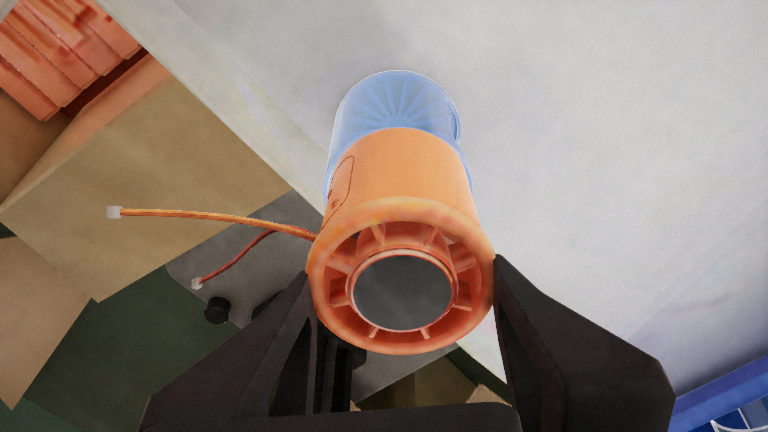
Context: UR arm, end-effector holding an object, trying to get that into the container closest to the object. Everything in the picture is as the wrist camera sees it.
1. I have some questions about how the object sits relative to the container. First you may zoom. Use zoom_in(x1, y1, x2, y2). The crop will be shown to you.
zoom_in(220, 40, 550, 370)
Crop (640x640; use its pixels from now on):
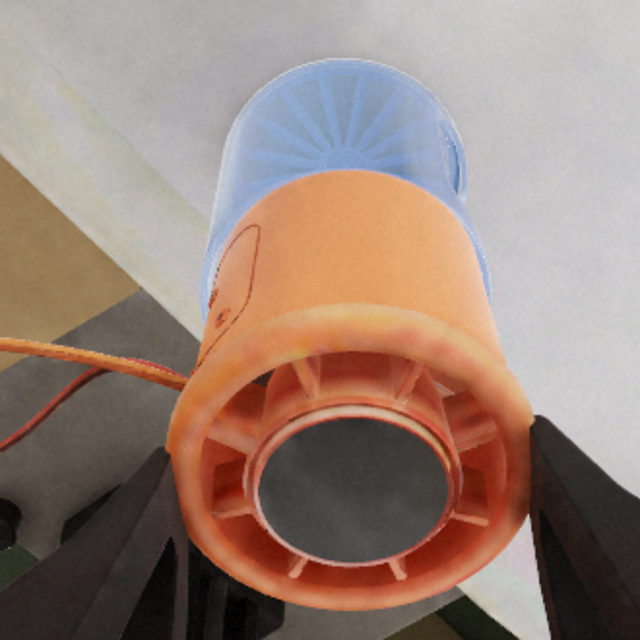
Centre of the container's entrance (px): [345, 300]
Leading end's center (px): [347, 286]
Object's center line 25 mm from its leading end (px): [349, 363]
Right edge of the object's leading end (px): [479, 284]
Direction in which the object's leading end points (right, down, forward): [0.01, -0.56, 0.83]
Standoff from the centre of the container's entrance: 2 mm
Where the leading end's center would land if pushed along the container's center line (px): [347, 282]
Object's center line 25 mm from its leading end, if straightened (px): [349, 366]
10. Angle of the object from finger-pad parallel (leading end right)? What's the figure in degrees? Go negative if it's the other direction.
1
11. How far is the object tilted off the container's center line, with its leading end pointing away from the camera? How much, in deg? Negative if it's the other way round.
1
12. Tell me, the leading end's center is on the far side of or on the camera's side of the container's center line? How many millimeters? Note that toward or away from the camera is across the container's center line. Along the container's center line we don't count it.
4 mm to the camera's side
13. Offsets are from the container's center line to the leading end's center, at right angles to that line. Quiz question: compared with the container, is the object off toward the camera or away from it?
Toward it
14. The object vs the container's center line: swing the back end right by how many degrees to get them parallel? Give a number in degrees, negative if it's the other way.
0
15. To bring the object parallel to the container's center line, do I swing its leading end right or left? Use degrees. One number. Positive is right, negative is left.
0
